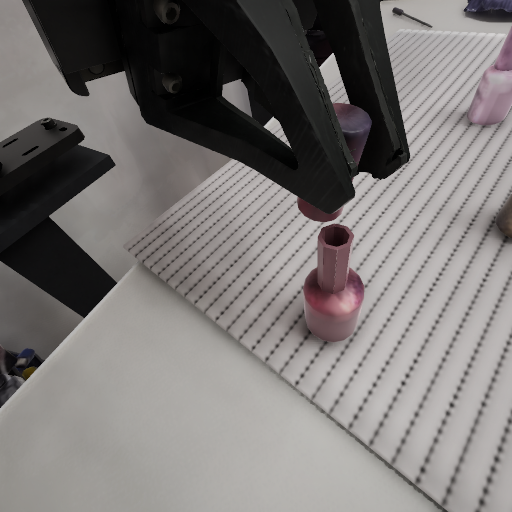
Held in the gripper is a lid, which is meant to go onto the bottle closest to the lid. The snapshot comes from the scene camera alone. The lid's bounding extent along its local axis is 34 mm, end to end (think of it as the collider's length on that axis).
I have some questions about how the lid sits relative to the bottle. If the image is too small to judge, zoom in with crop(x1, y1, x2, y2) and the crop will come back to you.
crop(210, 90, 430, 310)
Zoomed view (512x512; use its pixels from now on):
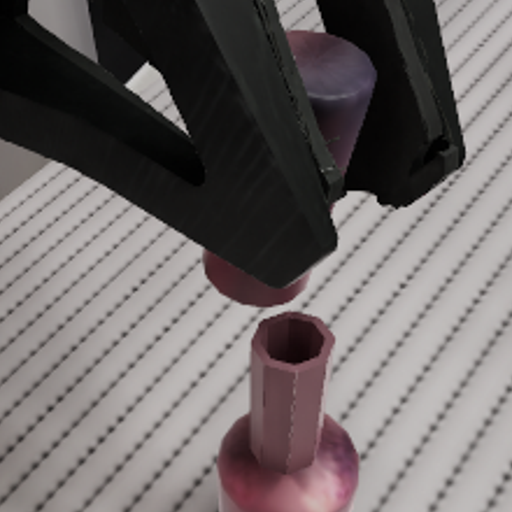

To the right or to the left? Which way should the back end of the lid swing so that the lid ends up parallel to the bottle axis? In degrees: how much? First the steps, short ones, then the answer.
Bottom at [254, 270]
30 mm back along its center line: [304, 90]
If it were straight, that would be at [255, 82]
The difference has a component of 49.9 px to the right
At about 8.84 px/mm, that's 49.9 / 8.84 = 5.6 mm
Its back end leans asin(5.6 / 30) = 11° that way, so its bottom points to the left
Answer: Left, 11°

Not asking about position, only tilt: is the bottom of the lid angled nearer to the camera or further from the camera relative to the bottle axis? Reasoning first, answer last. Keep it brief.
If it were straight, the lid would be seen about 47° from end-on
It's seen about 45° from end-on
Its back end leans 47 - 45 = 2° nearer to the camera, so its bottom points further from the camera
Answer: Further

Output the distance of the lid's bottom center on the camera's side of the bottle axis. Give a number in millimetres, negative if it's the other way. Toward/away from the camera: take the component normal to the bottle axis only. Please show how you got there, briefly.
Bottom at [254, 270], bottle at [292, 340]
Gap along the axis ≈ 5.9 mm
Pushed straight on, it lands at [254, 297]
Its miss has a component of 42.6 px further from the camera
Scale that way ≈ 4.74 px/mm
Offset = 42.6 / 4.74 = 9.0 mm
Answer: -9.0

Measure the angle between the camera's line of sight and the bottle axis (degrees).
41°

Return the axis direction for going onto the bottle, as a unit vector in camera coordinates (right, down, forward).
[0.17, 0.60, 0.78]

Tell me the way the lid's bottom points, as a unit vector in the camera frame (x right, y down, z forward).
[-0.01, 0.55, 0.84]

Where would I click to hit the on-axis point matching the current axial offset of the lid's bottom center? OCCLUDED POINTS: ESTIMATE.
[294, 313]

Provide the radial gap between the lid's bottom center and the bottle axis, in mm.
10.9 mm
